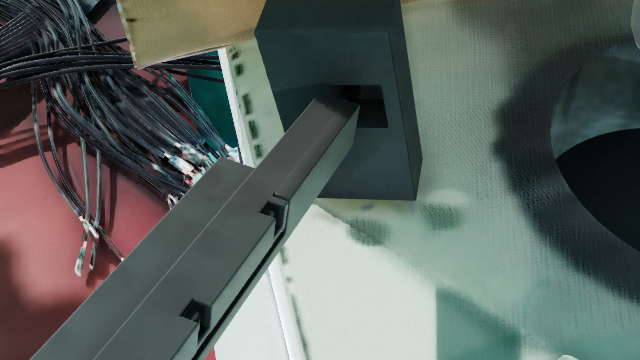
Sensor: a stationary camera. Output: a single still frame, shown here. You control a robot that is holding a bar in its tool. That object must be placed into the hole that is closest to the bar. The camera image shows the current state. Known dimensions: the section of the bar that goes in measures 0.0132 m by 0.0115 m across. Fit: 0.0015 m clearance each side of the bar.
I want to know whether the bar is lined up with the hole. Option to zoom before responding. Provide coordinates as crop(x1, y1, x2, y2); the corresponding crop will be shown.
crop(220, 0, 480, 260)
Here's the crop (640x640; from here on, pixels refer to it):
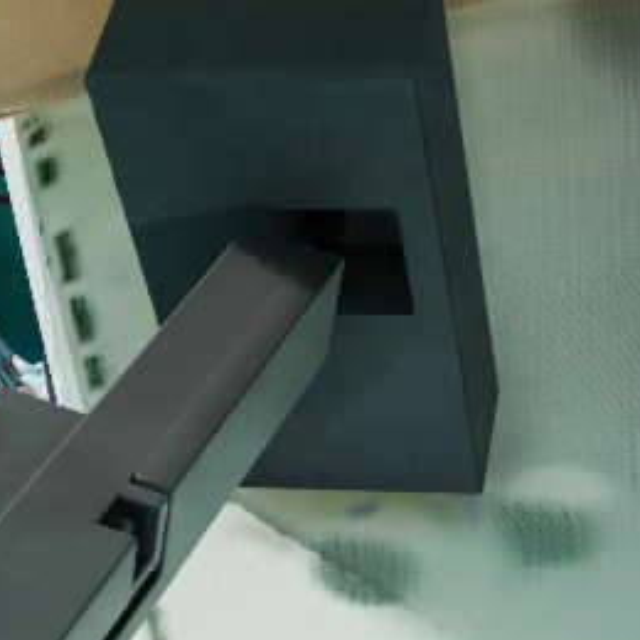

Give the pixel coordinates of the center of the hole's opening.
(342, 263)

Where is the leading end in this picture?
(286, 293)

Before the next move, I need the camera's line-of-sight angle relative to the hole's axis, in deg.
45°

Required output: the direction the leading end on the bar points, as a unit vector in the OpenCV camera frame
[0.35, -0.49, 0.80]

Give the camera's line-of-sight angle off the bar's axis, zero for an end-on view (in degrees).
33°

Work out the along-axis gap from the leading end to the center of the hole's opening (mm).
9.1 mm

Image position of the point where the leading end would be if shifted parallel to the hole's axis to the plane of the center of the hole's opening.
(301, 236)

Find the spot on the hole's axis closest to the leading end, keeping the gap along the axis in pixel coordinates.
(328, 320)

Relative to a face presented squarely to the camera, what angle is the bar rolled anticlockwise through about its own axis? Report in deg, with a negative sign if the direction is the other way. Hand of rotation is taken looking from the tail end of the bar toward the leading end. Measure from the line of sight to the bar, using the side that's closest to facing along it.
24

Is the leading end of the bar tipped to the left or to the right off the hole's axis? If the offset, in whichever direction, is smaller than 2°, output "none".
right

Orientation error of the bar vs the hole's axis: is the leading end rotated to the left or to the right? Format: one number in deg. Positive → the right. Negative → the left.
12

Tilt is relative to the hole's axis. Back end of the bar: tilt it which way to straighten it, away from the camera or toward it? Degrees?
Away from the camera, 15°

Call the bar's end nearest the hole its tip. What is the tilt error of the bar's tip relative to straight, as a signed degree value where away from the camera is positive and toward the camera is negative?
+15°

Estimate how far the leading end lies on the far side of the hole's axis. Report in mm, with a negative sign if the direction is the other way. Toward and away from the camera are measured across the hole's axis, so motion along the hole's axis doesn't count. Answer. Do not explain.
-2.6

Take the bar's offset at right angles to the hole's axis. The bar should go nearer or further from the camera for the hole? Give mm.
Further, 2.6 mm.

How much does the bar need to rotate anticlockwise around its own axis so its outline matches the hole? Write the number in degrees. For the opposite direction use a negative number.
15
